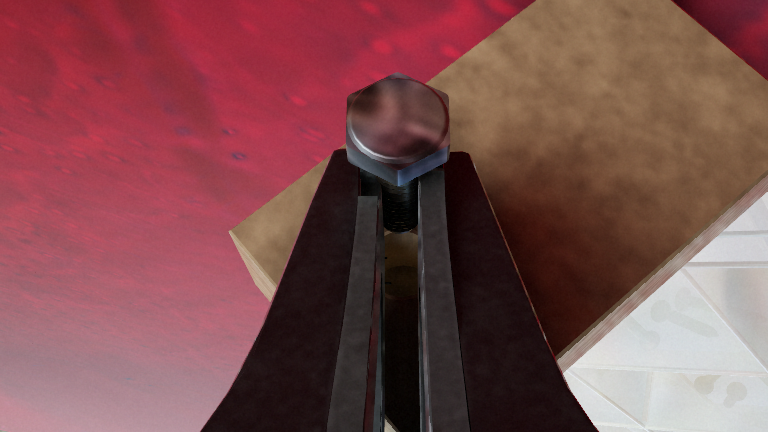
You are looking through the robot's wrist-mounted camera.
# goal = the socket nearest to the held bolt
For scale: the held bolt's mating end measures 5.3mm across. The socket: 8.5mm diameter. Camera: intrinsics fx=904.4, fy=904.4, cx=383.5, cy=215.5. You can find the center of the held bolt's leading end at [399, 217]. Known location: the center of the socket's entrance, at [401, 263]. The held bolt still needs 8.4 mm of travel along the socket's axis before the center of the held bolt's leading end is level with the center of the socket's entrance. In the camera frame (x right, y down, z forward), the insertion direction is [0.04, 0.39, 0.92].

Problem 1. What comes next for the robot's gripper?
Swing the held bolt's tail end 4 degrees towards the camera, pivoting on its leading end. Move the held bolt 2.5 mm towards the camera. Then push it straight in.
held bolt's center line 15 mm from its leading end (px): [398, 147]
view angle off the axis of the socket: 20 degrees
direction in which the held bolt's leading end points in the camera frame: [0.02, 0.46, 0.89]
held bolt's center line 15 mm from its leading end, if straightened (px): [396, 157]
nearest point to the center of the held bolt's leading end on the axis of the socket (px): [400, 238]
